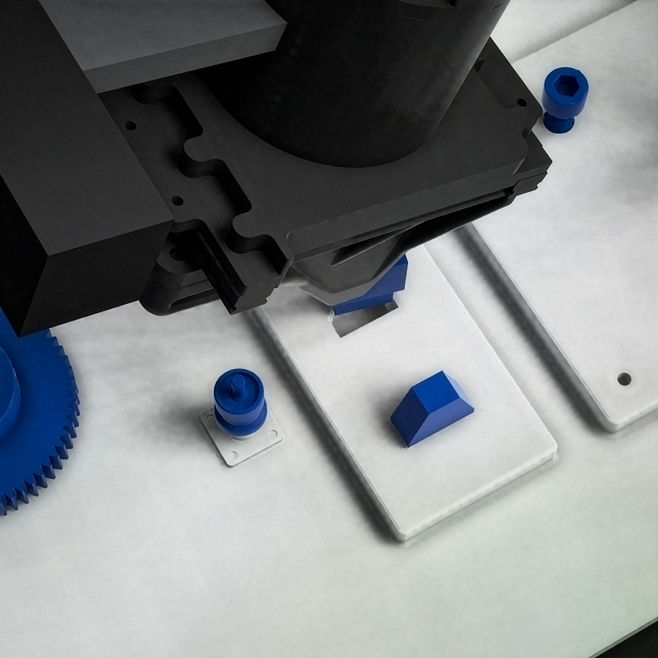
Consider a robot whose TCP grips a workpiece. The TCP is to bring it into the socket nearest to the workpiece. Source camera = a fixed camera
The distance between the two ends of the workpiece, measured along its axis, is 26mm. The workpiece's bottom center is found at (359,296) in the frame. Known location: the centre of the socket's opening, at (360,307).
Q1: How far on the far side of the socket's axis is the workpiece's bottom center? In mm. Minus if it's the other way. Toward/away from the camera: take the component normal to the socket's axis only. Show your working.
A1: Bottom at (359,296), socket at (360,307)
Gap along the axis ≈ 0.5 mm
Pushed straight in, it lands at (359,297)
Its miss has a component of 10.9 px away from the camera
Scale that way ≈ 3.27 px/mm
Offset = 10.9 / 3.27 = 3.3 mm
=> 3.3

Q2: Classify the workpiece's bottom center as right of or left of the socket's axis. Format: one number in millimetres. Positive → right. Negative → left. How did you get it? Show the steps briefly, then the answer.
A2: Bottom at (359,296), socket at (360,307)
Gap along the axis ≈ 0.5 mm
Pushed straight in, it lands at (359,297)
Its miss has a component of 1.2 px left
Scale that way ≈ 3.62 px/mm
Offset = 1.2 / 3.62 = 0.3 mm
=> -0.3

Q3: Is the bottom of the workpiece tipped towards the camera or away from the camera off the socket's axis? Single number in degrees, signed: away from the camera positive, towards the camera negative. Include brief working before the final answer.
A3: If it were straight, the workpiece would be seen about 26° from end-on
It's seen about 26° from end-on
Its back end leans 26 - 26 = 0°
=> 0

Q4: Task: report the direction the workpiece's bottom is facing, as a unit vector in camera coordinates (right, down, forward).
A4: [-0.03, 0.42, 0.91]
